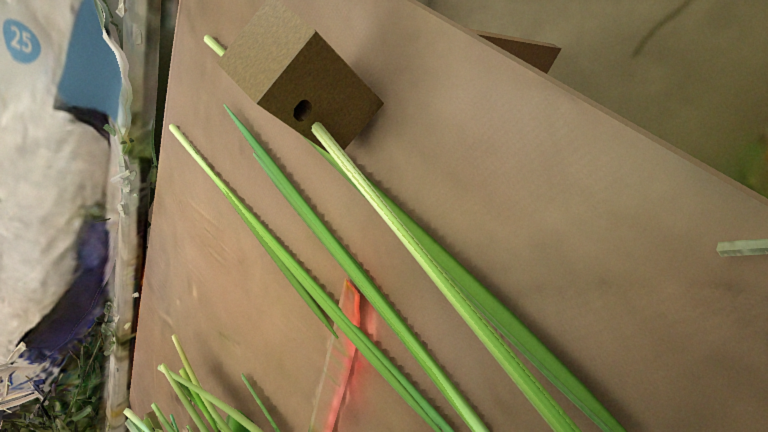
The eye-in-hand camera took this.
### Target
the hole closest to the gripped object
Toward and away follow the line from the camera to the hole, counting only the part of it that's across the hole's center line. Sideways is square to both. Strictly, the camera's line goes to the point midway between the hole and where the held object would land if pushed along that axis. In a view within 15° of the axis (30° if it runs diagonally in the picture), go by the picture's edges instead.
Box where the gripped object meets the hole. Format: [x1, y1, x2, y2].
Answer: [280, 80, 390, 190]
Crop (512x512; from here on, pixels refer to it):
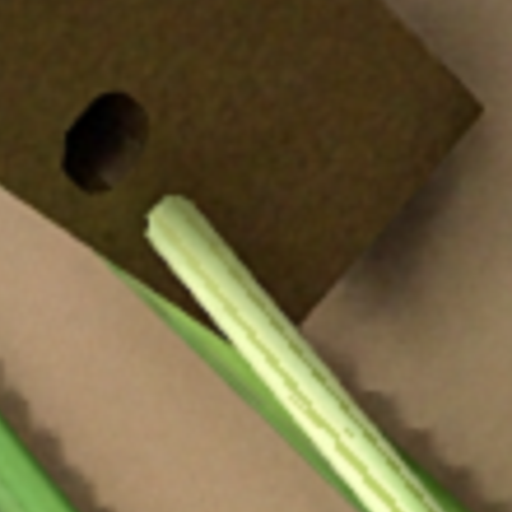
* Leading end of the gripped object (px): (166, 216)
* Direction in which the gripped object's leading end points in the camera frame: [-0.49, -0.60, 0.63]
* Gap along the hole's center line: 1.0 mm
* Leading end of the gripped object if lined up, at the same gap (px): (113, 150)
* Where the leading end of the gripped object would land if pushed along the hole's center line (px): (159, 209)
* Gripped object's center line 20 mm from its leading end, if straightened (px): (315, 361)
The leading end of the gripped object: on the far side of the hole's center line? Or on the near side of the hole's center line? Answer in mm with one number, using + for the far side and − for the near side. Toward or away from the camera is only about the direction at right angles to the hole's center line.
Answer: +9.1
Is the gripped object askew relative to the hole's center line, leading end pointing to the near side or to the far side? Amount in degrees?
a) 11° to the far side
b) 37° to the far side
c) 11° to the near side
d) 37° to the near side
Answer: a
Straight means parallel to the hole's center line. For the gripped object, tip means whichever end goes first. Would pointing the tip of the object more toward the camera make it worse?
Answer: No
